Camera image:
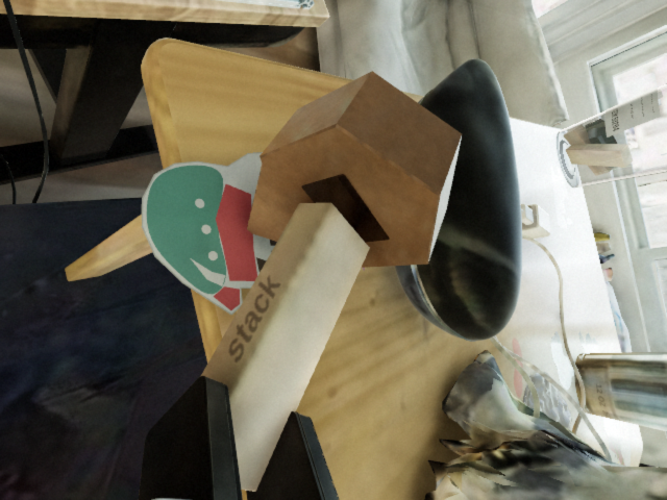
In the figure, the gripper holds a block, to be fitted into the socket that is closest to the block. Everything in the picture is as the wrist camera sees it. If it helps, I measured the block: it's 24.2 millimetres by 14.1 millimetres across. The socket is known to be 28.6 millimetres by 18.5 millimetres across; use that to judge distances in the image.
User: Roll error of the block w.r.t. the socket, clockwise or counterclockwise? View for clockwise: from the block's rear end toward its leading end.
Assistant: Clockwise
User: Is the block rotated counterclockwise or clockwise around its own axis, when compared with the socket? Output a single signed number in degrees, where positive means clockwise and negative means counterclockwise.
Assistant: +6
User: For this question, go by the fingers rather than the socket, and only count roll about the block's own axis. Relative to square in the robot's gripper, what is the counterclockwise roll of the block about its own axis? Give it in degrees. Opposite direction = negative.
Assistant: -9
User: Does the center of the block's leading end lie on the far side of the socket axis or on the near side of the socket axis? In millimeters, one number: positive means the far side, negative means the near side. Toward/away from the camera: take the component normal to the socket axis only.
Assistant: +1.9
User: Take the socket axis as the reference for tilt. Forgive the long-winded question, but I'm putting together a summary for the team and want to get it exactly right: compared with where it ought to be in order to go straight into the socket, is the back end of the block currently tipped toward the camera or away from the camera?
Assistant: Away
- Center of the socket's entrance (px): (345, 213)
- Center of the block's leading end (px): (335, 225)
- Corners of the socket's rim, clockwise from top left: (300, 185), (343, 173), (390, 239), (347, 244)
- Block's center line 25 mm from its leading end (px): (301, 294)
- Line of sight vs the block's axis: 65 degrees
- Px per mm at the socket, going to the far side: 1.9
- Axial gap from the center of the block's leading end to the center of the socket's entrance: 4.9 mm
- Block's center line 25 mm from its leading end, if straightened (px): (301, 289)
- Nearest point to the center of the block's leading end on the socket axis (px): (340, 224)
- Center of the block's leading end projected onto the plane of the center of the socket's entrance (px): (341, 214)
